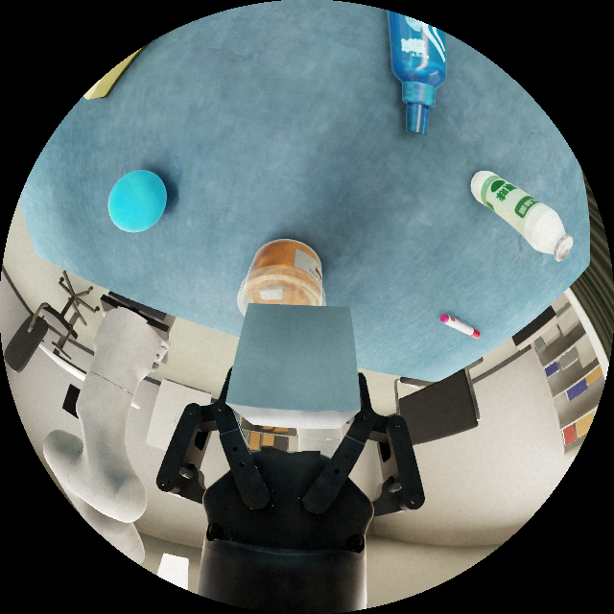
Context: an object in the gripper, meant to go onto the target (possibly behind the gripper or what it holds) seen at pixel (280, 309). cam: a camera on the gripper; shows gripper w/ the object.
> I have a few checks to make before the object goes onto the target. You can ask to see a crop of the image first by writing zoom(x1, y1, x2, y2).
zoom(200, 150, 490, 440)
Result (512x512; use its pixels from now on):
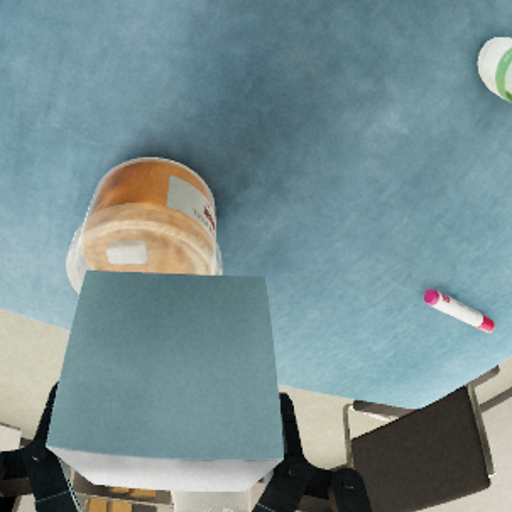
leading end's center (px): (175, 323)
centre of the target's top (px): (142, 280)
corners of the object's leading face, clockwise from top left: (85, 269), (266, 276), (241, 361), (110, 355)
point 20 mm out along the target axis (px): (138, 310)
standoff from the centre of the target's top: 35.4 mm
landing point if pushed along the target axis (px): (179, 265)
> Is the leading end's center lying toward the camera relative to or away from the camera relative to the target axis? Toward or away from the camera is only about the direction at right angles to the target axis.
toward
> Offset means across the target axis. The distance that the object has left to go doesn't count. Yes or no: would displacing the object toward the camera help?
No
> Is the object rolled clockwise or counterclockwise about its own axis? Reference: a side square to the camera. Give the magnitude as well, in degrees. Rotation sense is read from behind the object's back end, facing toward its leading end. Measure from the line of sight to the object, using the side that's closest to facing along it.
2.2 degrees counterclockwise
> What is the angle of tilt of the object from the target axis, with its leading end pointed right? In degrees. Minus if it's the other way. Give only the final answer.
-0.2
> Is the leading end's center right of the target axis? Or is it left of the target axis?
right
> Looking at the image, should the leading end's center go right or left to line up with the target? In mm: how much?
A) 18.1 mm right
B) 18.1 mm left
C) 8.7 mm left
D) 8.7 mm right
B
